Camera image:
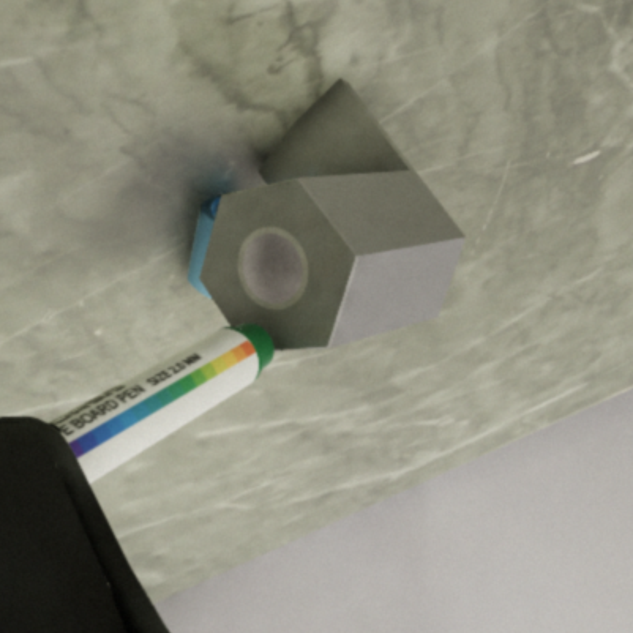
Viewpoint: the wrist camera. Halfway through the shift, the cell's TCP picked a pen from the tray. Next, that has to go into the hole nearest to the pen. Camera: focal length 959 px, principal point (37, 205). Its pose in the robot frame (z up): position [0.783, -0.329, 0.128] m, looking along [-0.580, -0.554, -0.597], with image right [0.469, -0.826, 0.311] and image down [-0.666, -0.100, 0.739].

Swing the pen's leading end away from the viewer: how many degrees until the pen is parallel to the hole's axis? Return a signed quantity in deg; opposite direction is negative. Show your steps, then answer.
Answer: Leading end at (253, 345)
30 mm back along its center line: (157, 401)
If it were straight, that would be at (144, 373)
The difference has a component of 4.5 px toward the viewer
At about 4.47 px/mm, that's 4.5 / 4.47 = 1.0 mm
Its back end leans asin(1.0 / 30) = 2° that way, so its leading end points away from the viewer
Final answer: -2

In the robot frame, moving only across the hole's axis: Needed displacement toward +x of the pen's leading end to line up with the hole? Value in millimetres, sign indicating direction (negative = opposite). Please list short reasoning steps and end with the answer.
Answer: Move toward the bottom of the picture ≈ -12.9 mm, along [-0.46, -0.19, 0.87]
Move away from the viewer ≈ -6.6 mm, along [-0.89, 0.09, -0.45]
x: -12.9 × -0.46 + -6.6 × -0.89 = 11.8 mm
Final answer: 11.8

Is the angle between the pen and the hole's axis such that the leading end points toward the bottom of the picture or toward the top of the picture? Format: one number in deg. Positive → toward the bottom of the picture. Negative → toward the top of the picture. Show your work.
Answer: Leading end at (253, 345)
30 mm back along its center line: (157, 401)
If it were straight, that would be at (144, 373)
The difference has a component of 30.0 px toward the bottom of the picture
At about 6.27 px/mm, that's 30.0 / 6.27 = 4.8 mm
Its back end leans asin(4.8 / 30) = 9° that way, so its leading end points toward the top of the picture
Final answer: -9

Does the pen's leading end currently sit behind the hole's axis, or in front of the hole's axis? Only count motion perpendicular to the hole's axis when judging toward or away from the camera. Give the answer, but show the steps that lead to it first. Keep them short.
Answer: Leading end at (253, 345), hole at (271, 268)
Gap along the axis ≈ 1.9 mm
Pushed straight in, it lands at (260, 343)
Its miss has a component of 29.5 px away from the viewer
Scale that way ≈ 4.49 px/mm
Offset = 29.5 / 4.49 = 6.6 mm
Final answer: Behind

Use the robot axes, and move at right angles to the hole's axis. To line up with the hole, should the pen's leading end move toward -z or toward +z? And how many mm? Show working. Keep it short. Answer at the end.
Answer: Move toward the bottom of the picture ≈ -12.9 mm, along [-0.46, -0.19, 0.87]
Move away from the viewer ≈ -6.6 mm, along [-0.89, 0.09, -0.45]
z: -12.9 × 0.87 + -6.6 × -0.45 = -8.3 mm
Final answer: -z, 8.3 mm

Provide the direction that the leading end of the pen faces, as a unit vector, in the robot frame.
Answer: [0.05, -0.93, -0.36]

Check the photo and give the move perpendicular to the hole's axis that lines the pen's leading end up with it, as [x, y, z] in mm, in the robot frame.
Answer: [11.8, 1.8, -8.3]

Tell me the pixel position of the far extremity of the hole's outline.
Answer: (244, 275)

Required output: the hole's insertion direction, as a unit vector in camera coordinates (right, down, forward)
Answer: [0.75, -0.06, 0.66]

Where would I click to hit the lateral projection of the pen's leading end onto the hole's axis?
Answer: (265, 269)

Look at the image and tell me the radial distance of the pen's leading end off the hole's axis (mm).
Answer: 14.5 mm
